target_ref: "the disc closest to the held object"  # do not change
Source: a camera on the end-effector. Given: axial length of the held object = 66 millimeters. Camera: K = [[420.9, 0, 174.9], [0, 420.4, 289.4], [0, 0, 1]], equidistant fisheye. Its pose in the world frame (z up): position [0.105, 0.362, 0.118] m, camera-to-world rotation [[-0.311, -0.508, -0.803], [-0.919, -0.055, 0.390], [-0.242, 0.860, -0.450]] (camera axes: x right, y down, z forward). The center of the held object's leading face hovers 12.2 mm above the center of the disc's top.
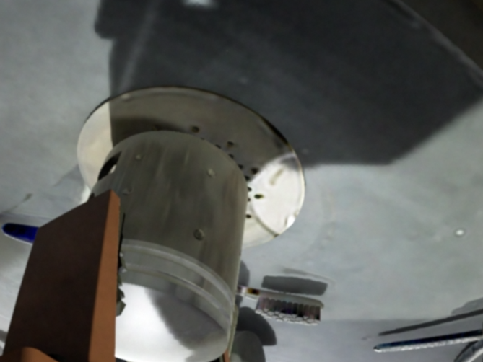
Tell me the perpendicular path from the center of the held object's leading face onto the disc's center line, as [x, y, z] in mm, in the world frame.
[-9.7, 0.9, 0.0]

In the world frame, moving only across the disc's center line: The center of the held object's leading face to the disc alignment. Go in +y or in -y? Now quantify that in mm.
0.9 mm +y

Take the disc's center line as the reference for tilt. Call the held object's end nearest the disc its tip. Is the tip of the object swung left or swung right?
It's swung left.

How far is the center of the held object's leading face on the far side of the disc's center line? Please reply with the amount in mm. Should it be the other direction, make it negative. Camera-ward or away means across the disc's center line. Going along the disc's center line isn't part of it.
-8.9

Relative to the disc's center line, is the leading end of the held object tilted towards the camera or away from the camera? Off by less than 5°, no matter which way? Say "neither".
neither

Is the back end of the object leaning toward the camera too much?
Yes

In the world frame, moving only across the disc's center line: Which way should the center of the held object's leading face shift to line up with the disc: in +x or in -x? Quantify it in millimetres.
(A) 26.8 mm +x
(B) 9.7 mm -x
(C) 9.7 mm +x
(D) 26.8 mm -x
B
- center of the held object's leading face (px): [173, 189]
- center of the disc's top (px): [186, 183]
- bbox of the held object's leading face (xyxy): [102, 130, 248, 235]
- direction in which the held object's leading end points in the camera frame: [0.19, -0.85, 0.49]
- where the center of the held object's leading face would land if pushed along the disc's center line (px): [181, 167]
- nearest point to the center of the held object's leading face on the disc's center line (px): [179, 205]
